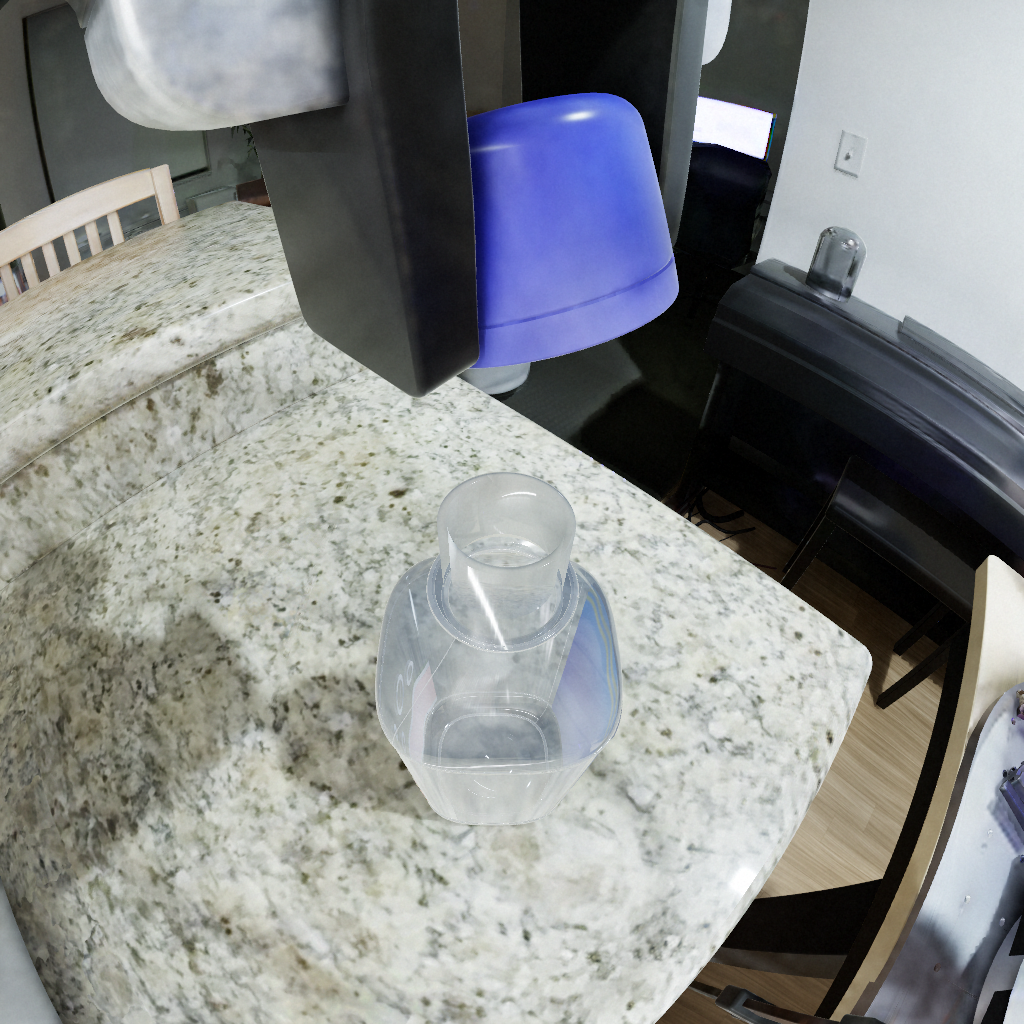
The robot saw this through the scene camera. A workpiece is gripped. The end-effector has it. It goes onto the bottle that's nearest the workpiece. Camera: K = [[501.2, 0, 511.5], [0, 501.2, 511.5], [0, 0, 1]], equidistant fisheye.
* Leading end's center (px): (546, 307)
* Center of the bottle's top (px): (506, 518)
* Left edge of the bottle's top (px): (437, 513)
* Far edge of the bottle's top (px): (511, 471)
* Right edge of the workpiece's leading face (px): (675, 281)
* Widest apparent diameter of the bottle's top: 139 px
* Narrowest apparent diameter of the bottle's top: 104 px
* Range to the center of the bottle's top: 9.0 cm
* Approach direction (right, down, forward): [-0.05, 0.68, 0.73]
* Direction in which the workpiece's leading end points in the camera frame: [0.28, 0.73, 0.63]
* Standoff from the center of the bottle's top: 0.0436 m
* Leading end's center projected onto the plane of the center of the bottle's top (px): (523, 547)
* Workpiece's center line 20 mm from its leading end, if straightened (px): (561, 135)
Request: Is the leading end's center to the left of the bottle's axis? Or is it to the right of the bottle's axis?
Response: Right
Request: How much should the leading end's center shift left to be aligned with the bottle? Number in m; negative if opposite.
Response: 0.0033
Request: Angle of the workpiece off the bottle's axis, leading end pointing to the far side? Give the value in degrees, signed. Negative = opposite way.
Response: -5
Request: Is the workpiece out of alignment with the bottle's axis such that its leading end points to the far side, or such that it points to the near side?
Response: Near side
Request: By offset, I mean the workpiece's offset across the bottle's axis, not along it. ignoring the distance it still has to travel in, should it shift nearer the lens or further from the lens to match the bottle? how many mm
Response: further from the lens, 6.3 mm
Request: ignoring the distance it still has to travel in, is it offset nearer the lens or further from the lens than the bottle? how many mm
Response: nearer the lens, 6.3 mm
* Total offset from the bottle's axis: 0.0071 m
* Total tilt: 20°
